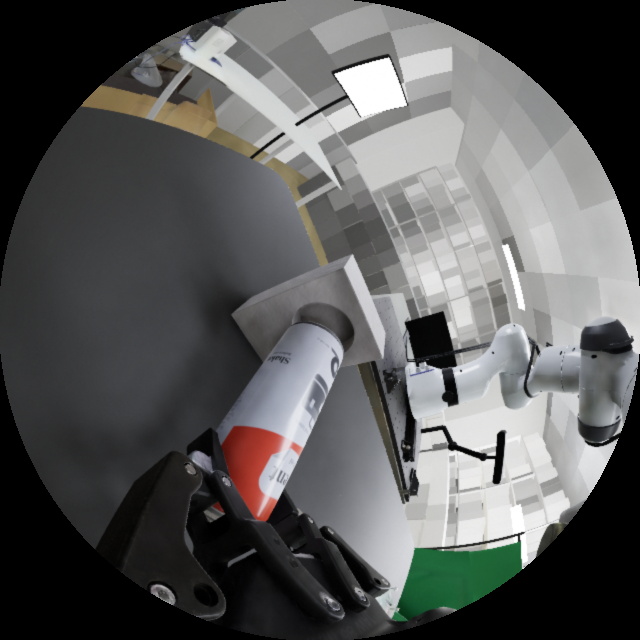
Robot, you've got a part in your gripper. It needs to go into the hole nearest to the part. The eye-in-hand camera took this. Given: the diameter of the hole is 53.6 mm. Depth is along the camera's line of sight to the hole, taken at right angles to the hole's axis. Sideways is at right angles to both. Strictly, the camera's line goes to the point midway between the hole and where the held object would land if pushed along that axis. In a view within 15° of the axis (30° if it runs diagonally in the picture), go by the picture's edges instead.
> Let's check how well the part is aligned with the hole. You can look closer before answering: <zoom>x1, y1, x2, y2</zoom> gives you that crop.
<zoom>100, 260, 420, 580</zoom>
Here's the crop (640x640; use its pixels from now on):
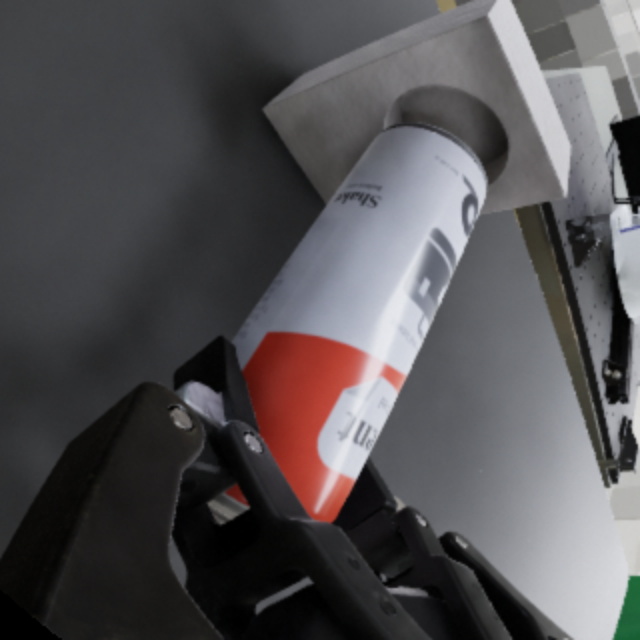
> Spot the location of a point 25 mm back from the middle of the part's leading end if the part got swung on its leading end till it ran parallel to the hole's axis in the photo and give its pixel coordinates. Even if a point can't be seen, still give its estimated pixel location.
(409, 209)
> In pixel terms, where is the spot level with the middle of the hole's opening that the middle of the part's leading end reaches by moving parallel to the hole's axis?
(432, 163)
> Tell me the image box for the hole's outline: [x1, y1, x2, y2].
[383, 85, 508, 194]
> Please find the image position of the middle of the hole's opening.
(444, 143)
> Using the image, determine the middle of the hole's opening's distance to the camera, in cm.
18.2 cm
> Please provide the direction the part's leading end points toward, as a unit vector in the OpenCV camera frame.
[0.36, -0.59, 0.72]
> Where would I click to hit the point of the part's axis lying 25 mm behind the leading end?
(404, 213)
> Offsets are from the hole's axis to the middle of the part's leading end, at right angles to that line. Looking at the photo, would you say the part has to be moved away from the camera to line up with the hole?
No
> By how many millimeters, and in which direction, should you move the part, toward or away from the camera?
12.4 mm toward the camera
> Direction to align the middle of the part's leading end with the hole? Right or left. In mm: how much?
0.5 mm right
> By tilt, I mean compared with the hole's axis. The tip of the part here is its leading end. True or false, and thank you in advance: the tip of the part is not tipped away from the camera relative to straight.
True
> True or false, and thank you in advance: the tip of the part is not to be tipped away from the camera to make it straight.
False
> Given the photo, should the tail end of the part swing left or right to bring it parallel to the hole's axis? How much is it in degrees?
2° right
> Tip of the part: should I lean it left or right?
Left.
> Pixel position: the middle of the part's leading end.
(429, 169)
